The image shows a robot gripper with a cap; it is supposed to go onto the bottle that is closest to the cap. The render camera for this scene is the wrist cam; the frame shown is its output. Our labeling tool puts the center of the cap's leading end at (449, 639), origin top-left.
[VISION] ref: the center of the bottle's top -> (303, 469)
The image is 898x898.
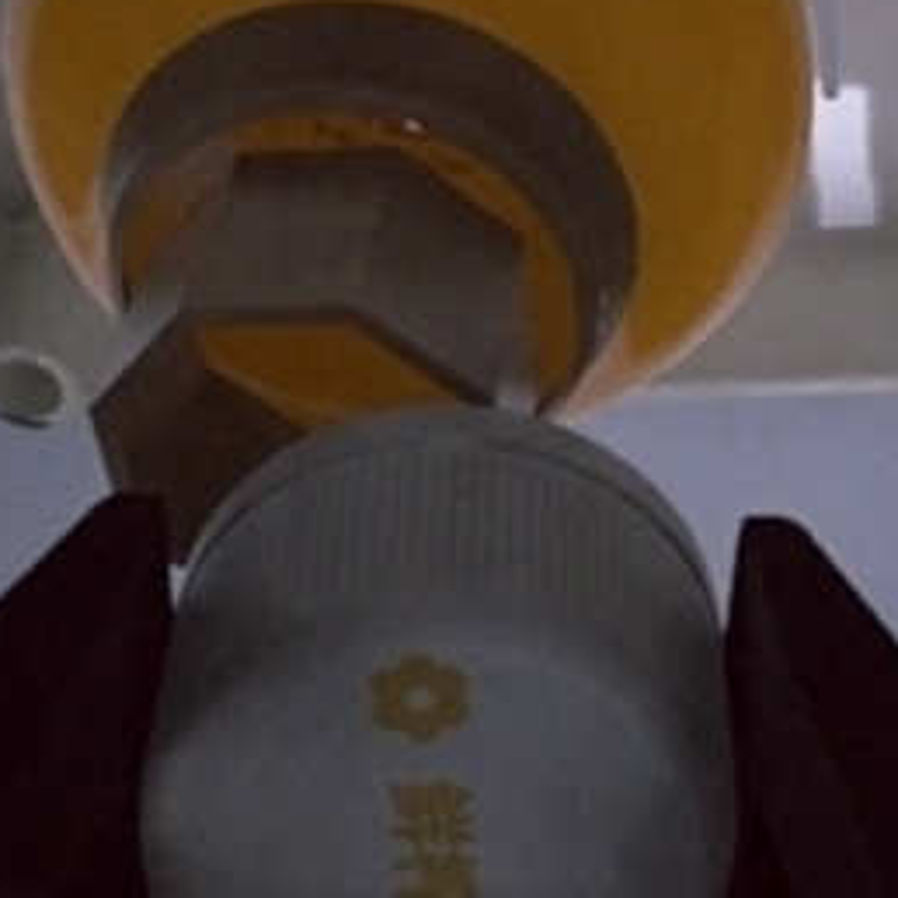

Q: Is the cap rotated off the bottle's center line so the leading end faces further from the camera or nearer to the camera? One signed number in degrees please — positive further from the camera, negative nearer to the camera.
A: 13
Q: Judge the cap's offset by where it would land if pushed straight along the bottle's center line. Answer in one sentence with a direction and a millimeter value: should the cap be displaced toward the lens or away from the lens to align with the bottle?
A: It should be displaced 4.3 mm toward the lens.
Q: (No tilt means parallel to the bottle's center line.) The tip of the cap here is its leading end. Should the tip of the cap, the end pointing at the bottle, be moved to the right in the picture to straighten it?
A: Yes
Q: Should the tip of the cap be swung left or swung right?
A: It should be swung right.
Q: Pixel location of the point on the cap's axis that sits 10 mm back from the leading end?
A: (443, 746)
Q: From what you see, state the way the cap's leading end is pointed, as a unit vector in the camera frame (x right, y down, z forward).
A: [-0.02, -0.42, 0.91]
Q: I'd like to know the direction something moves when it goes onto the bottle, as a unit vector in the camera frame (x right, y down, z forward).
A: [0.09, -0.59, 0.80]
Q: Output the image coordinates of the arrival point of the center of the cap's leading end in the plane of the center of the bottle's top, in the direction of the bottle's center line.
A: (464, 558)
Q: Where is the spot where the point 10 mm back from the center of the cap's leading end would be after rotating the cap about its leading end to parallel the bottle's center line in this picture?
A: (425, 774)
